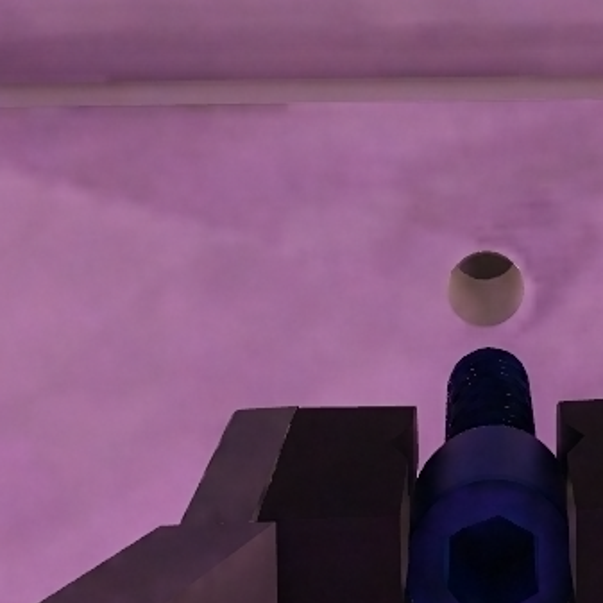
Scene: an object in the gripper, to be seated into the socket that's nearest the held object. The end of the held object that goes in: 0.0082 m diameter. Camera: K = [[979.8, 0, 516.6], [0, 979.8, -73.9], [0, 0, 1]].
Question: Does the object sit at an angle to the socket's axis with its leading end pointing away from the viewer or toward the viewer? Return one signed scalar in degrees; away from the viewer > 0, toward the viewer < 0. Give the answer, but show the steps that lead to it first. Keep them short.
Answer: Leading end at (488, 385)
20 mm back along its center line: (489, 506)
If it were straight, that would be at (490, 514)
The difference has a component of 8.3 px toward the viewer
At about 12.2 px/mm, that's 8.3 / 12.2 = 0.7 mm
Its tail end leans asin(0.7 / 20) = 2° that way, so its leading end points away from the viewer
Answer: 2
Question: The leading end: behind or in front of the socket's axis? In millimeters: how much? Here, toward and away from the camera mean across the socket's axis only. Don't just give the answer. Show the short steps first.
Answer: Leading end at (488, 385), socket at (485, 289)
Gap along the axis ≈ 19.2 mm
Pushed straight in, it lands at (486, 302)
Its miss has a component of 13.8 px away from the viewer
Scale that way ≈ 8.21 px/mm
Offset = 13.8 / 8.21 = 1.7 mm
Answer: behind, 1.7 mm
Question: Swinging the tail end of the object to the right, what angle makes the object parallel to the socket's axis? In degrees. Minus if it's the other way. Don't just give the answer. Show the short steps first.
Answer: Leading end at (488, 385)
20 mm back along its center line: (489, 506)
If it were straight, that would be at (490, 514)
The difference has a component of 1.5 px to the left
At about 12.58 px/mm, that's 1.5 / 12.58 = 0.1 mm
Its tail end leans asin(0.1 / 20) = 0° that way
Answer: 0
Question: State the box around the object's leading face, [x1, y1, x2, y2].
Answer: [447, 344, 529, 426]
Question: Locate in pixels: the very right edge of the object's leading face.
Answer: (529, 384)
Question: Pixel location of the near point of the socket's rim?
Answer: (485, 251)
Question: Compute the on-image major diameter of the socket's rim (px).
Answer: 76 px
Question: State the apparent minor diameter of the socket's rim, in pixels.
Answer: 73 px
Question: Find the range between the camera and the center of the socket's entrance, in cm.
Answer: 12.5 cm
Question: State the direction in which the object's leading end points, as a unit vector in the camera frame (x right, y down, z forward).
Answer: [-0.03, -0.01, 1.00]
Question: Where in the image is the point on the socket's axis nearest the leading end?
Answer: (487, 369)
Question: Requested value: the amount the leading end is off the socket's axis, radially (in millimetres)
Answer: 1.7 mm
